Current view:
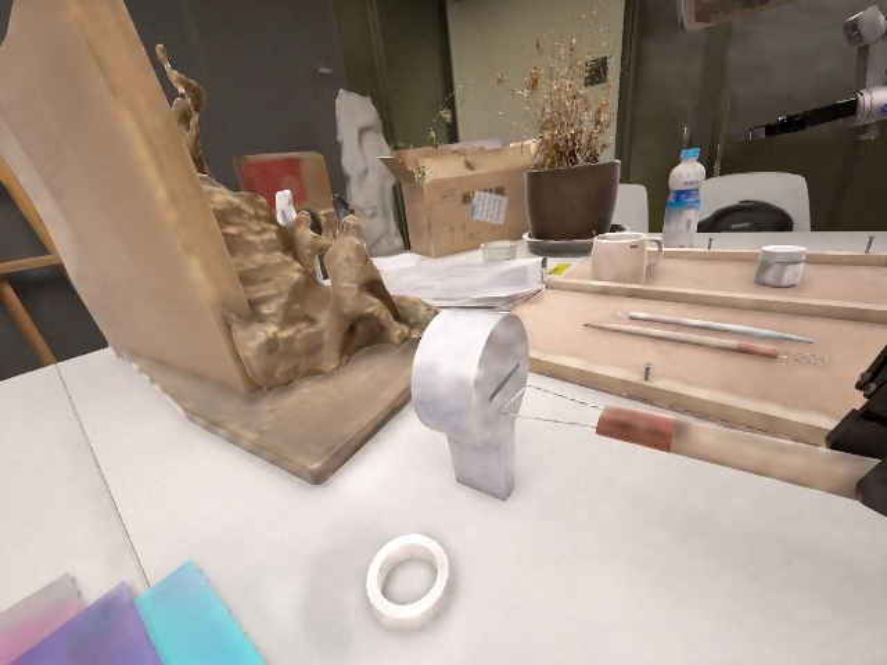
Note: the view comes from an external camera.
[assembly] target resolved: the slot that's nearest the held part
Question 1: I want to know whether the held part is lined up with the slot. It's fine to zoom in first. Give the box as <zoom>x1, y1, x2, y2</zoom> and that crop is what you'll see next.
<zoom>410, 215, 860, 665</zoom>
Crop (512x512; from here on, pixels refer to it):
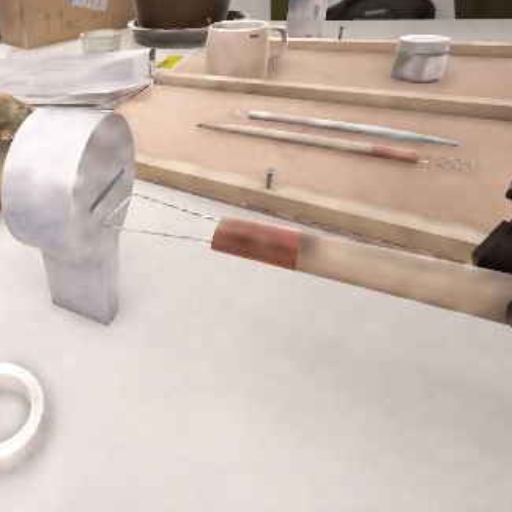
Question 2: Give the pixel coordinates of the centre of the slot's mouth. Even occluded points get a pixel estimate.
[108, 188]
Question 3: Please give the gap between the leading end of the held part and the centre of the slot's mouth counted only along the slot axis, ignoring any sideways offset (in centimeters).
0.6
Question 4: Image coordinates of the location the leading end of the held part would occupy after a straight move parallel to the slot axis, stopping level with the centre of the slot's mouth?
[107, 205]
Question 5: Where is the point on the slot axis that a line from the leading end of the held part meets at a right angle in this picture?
[118, 190]
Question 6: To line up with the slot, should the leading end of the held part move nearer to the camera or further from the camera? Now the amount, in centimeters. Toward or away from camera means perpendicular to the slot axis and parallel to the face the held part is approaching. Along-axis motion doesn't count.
Hard to tell from this view: somewhere between 0.6 cm nearer and 0.4 cm further. A closer look or another angle would help.
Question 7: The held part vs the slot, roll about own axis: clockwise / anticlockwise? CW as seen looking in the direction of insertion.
Clockwise
